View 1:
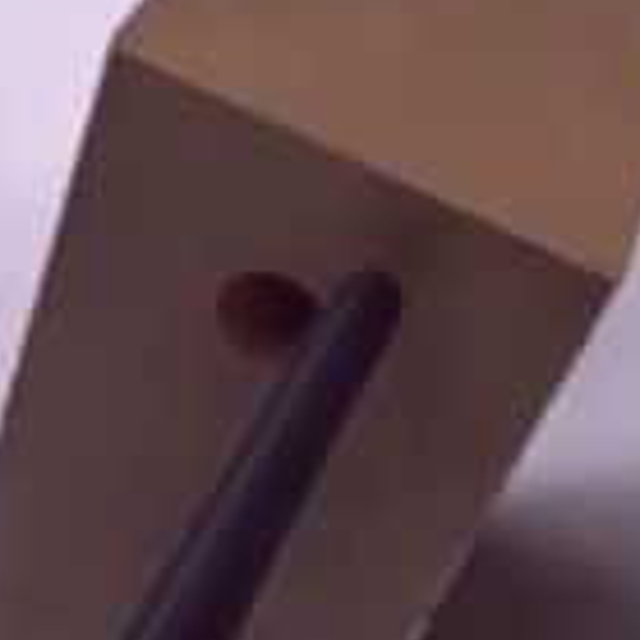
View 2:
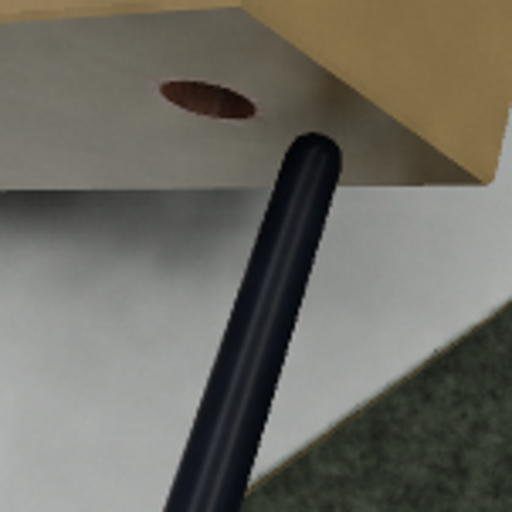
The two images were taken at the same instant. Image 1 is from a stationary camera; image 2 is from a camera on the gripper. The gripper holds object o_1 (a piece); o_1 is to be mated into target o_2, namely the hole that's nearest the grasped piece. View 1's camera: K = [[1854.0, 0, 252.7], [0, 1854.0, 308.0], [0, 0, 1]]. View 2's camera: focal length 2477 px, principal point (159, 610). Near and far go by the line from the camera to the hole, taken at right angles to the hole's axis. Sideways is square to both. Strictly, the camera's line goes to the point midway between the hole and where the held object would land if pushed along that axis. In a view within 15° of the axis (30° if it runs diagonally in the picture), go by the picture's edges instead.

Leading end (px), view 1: (379, 283)
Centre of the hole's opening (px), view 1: (270, 318)
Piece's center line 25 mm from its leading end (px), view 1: (216, 579)
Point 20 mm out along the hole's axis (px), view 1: (153, 527)
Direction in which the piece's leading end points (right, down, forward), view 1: [0.38, -0.61, 0.70]
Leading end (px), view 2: (321, 135)
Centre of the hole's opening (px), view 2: (208, 100)
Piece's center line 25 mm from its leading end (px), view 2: (219, 455)
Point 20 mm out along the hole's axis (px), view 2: (147, 358)
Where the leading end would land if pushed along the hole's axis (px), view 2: (323, 125)
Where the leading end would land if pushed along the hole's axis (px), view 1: (383, 275)
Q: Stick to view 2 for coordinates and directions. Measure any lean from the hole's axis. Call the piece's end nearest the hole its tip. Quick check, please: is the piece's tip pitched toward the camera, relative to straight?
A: Yes
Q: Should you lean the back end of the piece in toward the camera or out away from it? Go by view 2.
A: toward
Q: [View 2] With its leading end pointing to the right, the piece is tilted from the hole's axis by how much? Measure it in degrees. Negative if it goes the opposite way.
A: 5
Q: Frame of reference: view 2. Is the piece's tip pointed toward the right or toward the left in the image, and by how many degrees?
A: Toward the right, 5°
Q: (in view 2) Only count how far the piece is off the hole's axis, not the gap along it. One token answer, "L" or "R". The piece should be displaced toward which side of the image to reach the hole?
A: L
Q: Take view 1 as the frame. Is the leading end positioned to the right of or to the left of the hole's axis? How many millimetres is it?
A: Right, 4.9 mm
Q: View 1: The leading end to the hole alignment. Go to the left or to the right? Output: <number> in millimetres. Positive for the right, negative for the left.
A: -4.9
